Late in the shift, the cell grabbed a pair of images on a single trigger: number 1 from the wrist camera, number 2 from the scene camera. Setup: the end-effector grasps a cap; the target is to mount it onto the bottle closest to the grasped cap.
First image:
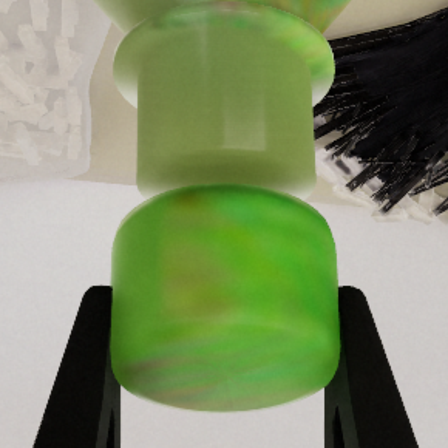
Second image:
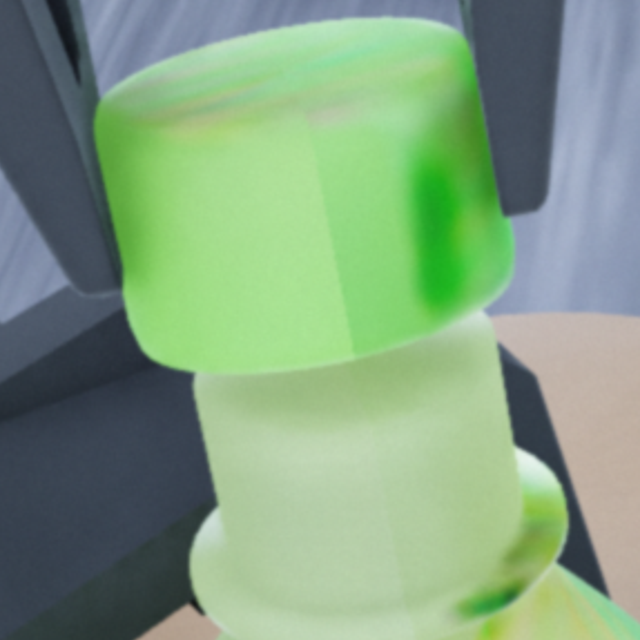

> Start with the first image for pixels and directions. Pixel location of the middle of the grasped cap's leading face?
x=224, y=245
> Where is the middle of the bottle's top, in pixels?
x=227, y=185
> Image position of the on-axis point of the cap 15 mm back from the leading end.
x=225, y=345
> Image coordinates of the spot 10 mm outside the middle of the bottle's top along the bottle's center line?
x=227, y=254
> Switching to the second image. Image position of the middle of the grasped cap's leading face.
x=326, y=301
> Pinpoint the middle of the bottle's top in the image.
x=344, y=357
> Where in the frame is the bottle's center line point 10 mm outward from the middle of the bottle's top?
x=321, y=247
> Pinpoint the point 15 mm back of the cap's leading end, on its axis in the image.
x=289, y=117
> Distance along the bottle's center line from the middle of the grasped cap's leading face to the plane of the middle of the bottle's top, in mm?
7.3 mm
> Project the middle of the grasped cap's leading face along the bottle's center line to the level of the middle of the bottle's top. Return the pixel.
x=343, y=381
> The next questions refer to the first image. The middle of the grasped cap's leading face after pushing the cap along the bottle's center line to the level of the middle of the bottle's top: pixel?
x=224, y=197
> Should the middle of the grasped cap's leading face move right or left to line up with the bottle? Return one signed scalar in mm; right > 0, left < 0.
0.4
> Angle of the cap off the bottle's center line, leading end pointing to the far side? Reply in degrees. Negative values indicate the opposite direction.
10
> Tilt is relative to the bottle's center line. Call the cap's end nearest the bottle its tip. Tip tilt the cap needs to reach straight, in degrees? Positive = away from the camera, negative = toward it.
-10°
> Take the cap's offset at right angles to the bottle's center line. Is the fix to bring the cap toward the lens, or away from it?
Toward the lens, 3.7 mm.
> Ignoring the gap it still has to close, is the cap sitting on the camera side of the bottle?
No
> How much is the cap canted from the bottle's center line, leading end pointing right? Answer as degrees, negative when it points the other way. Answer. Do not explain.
0
